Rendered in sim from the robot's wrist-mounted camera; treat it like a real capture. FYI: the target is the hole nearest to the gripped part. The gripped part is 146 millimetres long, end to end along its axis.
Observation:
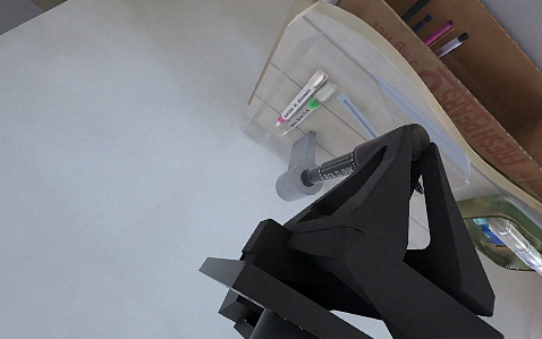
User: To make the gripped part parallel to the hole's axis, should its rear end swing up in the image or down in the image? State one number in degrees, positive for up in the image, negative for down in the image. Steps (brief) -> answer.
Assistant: Leading end at (312, 176)
50 mm back along its center line: (335, 167)
If it were straight, that would be at (338, 164)
The difference has a component of 2.5 px down in the image
At about 1.21 px/mm, that's 2.5 / 1.21 = 2.1 mm
Its rear end leans asin(2.1 / 50) = 2° that way, so its leading end points up in the image
So: 2

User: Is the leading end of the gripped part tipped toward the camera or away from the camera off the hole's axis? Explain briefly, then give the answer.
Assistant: If it were straight, the gripped part would be seen about 28° from end-on
It's seen about 24° from end-on
Its rear end leans 28 - 24 = 4° toward the camera, so its leading end points away from the camera
So: Away

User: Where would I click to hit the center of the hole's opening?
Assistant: (308, 178)

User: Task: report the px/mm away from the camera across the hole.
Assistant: 0.9

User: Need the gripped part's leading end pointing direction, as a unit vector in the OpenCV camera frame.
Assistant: [-0.43, 0.23, 0.87]

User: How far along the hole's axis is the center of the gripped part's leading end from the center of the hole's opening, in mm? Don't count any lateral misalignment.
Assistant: Can't tell exactly from this far: probably 5 to 35 mm. A closer look would help.

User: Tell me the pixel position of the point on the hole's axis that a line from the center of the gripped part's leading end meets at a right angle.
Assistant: (315, 174)

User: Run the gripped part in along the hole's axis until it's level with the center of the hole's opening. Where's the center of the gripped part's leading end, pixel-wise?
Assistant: (306, 179)
